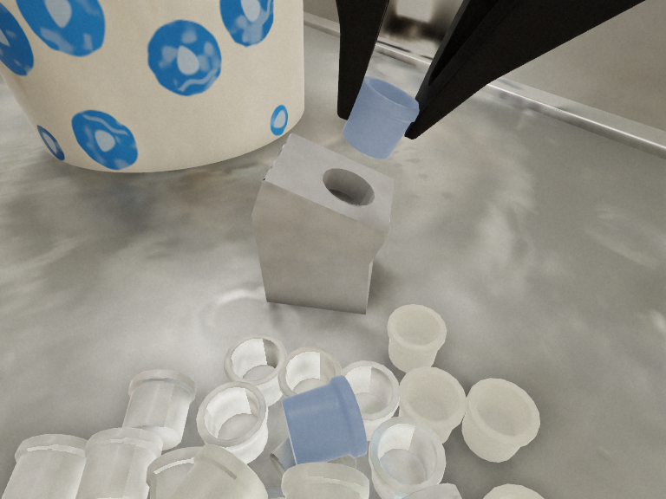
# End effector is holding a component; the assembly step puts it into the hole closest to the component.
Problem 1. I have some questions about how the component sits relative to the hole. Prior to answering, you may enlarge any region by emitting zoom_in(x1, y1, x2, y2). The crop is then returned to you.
zoom_in(240, 60, 460, 280)
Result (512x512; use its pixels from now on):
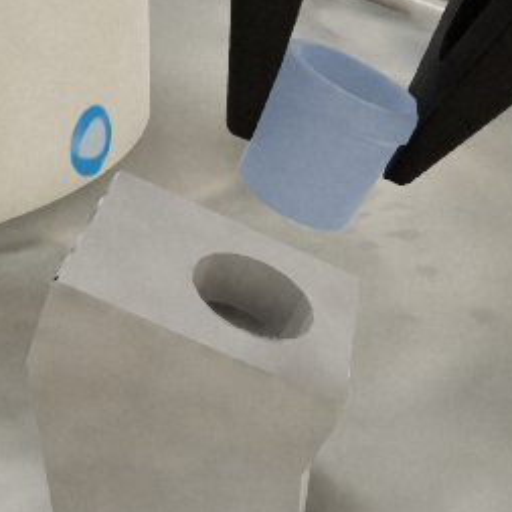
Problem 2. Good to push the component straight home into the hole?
Not yet. Tilt the component's tail end 5 degrees toward the camera, pivoting on its leading end. Shift the component 1 mm right and 9 mm away from the camera. Then push it straight in.
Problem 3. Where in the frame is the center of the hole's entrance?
[254, 294]
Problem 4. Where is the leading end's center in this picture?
[293, 196]
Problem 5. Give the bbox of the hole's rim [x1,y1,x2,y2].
[192, 252, 314, 340]
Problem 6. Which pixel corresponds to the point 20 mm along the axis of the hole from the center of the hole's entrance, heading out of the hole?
[309, 186]
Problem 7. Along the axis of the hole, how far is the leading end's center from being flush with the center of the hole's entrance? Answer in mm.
22 mm
